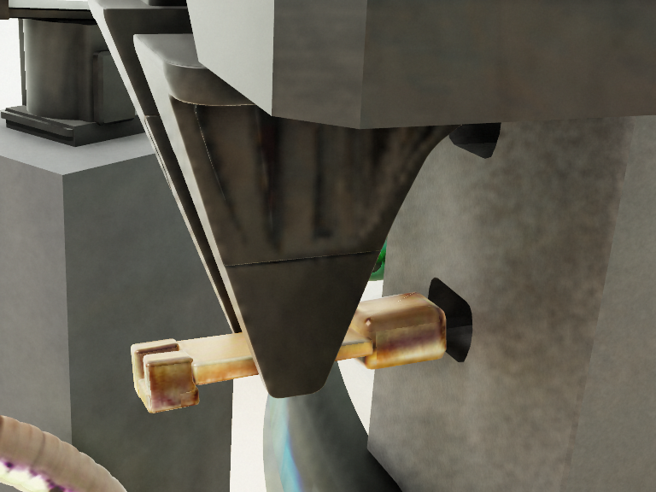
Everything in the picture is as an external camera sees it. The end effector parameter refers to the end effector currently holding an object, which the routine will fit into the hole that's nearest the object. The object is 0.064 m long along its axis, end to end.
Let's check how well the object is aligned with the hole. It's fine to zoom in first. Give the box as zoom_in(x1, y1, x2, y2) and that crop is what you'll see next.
zoom_in(90, 102, 480, 492)
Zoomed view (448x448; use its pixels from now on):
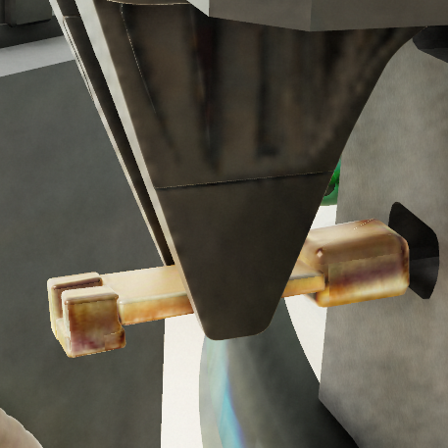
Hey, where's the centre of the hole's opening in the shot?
(411,251)
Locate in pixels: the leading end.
(396,254)
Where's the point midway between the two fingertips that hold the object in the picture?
(209,305)
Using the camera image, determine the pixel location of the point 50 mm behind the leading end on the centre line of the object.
(134,295)
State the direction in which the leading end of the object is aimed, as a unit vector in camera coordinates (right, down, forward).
[0.93, -0.11, 0.34]
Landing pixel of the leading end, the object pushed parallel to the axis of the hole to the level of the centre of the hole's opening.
(412,252)
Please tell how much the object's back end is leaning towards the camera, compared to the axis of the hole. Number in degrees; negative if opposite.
-5
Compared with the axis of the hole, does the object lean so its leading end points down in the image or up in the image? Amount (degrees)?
Up, 1 deg
